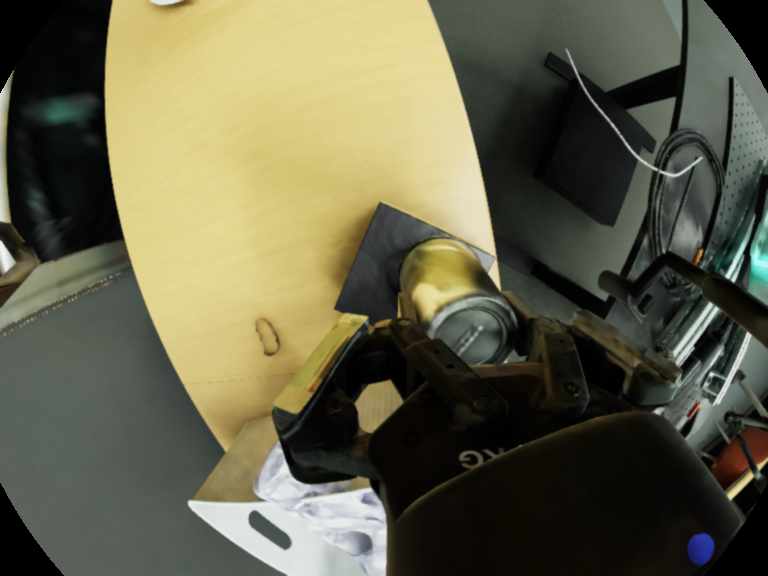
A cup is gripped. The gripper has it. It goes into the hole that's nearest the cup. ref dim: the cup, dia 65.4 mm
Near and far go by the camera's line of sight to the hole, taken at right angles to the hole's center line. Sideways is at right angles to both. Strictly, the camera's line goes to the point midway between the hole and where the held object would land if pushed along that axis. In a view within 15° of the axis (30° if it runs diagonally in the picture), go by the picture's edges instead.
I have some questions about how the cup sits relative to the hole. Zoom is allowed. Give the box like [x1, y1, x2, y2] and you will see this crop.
[330, 140, 540, 350]
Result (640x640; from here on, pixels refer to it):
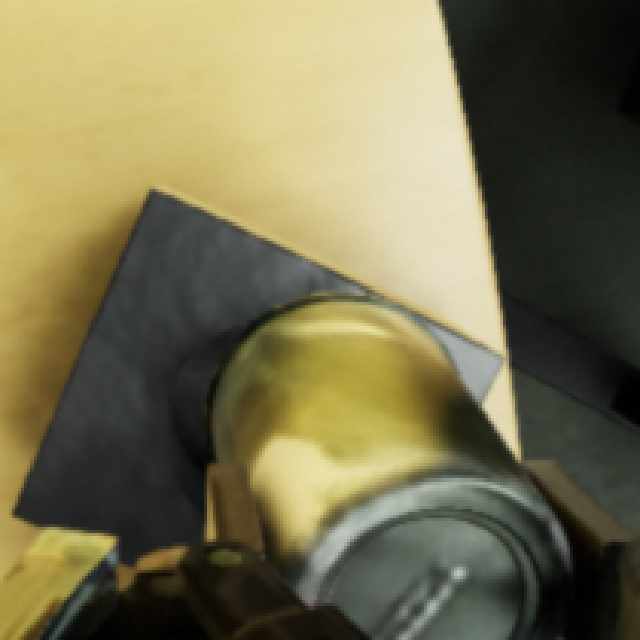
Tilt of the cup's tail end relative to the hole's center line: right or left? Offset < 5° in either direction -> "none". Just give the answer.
none
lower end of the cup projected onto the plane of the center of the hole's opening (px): (326, 397)
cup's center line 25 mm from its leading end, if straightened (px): (352, 451)
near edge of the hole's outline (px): (241, 322)
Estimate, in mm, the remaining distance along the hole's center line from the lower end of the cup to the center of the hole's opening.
Can't tell exactly from this far: probably 5 to 31 mm. A closer look would settle it.
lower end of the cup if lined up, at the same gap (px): (291, 461)
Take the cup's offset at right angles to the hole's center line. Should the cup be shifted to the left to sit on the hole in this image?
Yes
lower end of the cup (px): (337, 420)
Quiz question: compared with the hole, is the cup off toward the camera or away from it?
Toward it
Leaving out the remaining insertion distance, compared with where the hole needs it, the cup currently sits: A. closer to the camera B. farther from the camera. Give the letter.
A
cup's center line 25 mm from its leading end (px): (355, 457)
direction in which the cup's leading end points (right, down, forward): [0.02, -0.35, 0.94]
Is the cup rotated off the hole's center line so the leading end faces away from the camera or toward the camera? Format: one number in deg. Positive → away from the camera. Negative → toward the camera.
-3
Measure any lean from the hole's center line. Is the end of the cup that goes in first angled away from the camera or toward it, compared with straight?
toward
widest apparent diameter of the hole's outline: 240 px
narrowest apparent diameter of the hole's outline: 226 px
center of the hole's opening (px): (284, 434)
